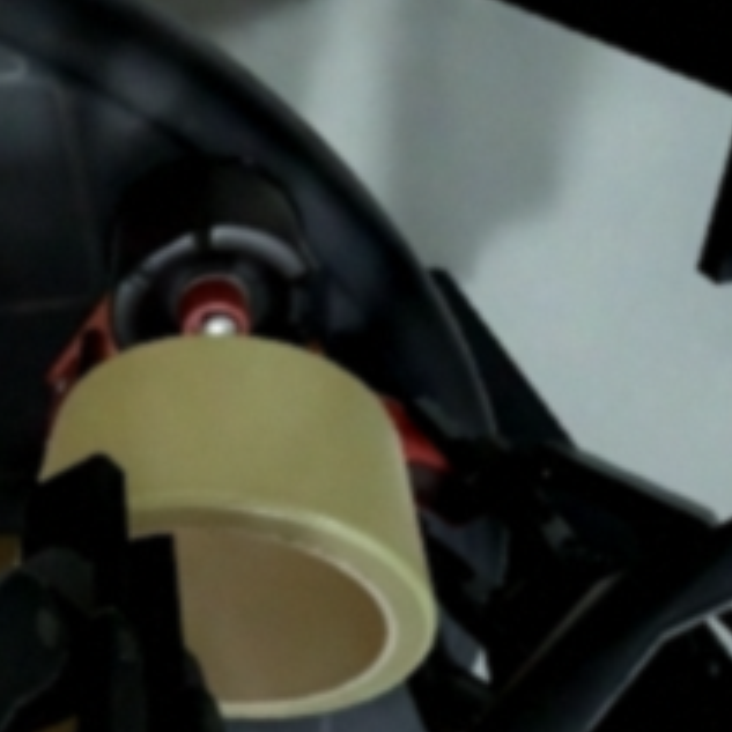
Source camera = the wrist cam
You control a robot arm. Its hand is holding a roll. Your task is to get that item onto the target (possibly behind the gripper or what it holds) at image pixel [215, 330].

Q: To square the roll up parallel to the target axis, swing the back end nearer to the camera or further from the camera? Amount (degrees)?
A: Nearer, 5.1°
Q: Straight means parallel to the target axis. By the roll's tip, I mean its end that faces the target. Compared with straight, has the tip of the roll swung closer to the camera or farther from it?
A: closer
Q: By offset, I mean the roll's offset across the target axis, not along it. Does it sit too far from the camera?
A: Yes.
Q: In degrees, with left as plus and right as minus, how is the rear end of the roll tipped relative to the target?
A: +8.5°
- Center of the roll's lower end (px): (222, 456)
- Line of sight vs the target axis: 36.7°
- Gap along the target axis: 45 mm
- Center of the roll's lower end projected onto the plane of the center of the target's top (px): (208, 357)
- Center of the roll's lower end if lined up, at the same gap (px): (231, 426)
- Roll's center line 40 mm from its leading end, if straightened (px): (240, 582)
